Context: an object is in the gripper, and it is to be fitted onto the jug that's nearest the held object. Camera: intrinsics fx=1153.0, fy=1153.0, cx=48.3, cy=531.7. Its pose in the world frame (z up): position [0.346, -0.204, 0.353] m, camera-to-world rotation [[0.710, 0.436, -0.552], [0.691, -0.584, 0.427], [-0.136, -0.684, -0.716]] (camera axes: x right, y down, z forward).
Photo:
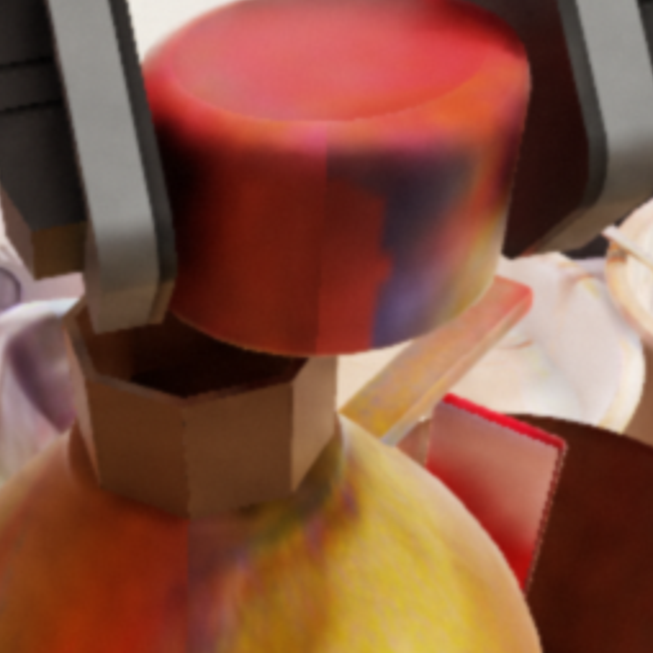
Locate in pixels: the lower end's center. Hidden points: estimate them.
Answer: (315, 258)
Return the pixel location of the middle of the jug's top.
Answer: (196, 316)
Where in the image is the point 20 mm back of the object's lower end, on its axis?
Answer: (322, 70)
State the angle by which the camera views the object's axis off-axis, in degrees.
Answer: 57°
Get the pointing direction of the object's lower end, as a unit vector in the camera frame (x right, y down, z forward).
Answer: [0.13, 0.69, 0.71]
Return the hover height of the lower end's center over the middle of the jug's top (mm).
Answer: 6.2 mm
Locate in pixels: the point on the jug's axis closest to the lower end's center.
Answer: (193, 268)
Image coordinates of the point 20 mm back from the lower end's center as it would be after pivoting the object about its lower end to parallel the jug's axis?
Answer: (322, 72)
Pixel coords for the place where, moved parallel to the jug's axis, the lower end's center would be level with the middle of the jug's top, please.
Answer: (314, 307)
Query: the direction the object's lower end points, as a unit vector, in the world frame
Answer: [0.01, -0.01, -1.00]
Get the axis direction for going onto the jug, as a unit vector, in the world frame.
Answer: [0.00, 0.00, -1.00]
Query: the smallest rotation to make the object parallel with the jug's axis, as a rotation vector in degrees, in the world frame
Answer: [1, 0, 0]
